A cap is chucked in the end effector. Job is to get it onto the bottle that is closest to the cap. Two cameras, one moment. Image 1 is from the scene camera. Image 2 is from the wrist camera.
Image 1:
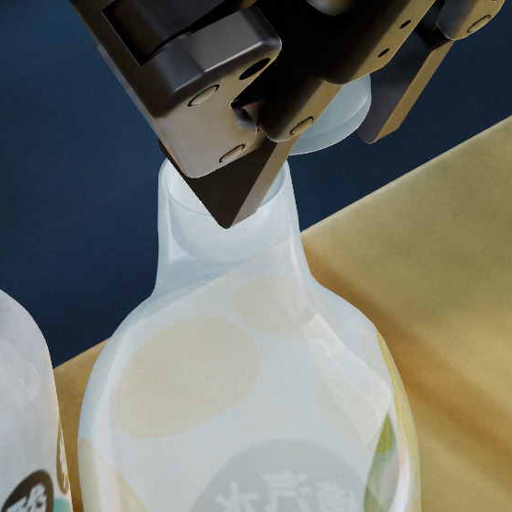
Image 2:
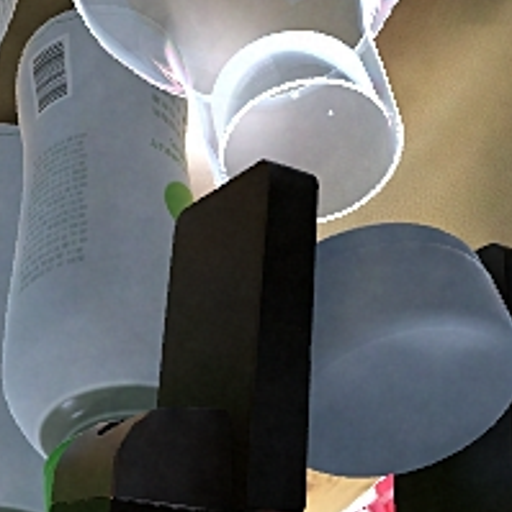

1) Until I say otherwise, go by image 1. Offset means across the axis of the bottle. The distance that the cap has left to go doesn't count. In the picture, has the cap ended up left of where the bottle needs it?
No
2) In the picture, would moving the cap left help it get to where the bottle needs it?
Yes
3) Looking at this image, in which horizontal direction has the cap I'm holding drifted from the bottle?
To the right.
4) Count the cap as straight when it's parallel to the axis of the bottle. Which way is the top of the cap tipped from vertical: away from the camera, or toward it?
away
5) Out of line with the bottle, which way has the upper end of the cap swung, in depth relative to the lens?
Away from the lens
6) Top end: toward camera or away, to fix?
toward
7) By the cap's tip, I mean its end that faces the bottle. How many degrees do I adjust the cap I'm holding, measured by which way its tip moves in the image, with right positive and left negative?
-2°
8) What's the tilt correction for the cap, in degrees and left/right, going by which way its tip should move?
2° left
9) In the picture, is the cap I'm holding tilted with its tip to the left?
No
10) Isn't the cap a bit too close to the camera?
Yes
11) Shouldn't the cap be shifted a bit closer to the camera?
No
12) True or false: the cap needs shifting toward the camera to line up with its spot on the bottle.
False
